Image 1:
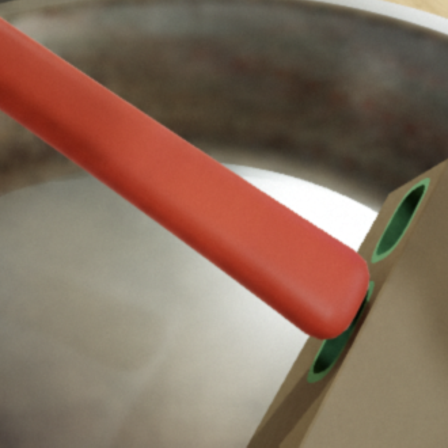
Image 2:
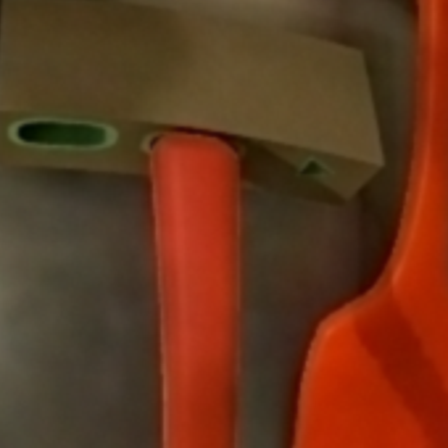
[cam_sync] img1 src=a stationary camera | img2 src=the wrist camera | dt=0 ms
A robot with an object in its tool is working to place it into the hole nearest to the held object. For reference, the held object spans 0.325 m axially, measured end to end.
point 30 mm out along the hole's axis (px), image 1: [227, 239]
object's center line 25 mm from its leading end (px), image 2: [197, 235]
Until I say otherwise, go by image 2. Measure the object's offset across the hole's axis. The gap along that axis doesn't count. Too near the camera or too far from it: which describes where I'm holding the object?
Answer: Too near the camera.
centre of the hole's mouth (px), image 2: [194, 148]
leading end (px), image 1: [355, 308]
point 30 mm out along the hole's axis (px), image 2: [200, 255]
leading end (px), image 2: [193, 138]
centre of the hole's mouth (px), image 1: [341, 330]
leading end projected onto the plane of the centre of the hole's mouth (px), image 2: [193, 131]
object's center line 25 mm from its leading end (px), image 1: [251, 236]
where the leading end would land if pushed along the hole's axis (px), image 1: [364, 315]
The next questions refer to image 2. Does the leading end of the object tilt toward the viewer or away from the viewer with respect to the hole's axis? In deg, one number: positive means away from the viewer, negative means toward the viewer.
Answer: -7
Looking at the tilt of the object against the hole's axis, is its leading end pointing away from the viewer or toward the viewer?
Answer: toward
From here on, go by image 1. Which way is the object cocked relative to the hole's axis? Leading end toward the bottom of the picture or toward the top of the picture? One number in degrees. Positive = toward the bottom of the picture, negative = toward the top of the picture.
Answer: -4
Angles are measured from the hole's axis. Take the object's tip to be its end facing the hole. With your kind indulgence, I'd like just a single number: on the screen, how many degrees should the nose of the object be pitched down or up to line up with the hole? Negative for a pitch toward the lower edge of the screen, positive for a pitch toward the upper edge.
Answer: -4°
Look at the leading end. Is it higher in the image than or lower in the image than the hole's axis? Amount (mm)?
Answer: 5.2 mm higher
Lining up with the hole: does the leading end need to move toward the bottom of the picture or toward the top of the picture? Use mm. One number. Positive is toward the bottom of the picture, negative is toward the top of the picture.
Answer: 5.2
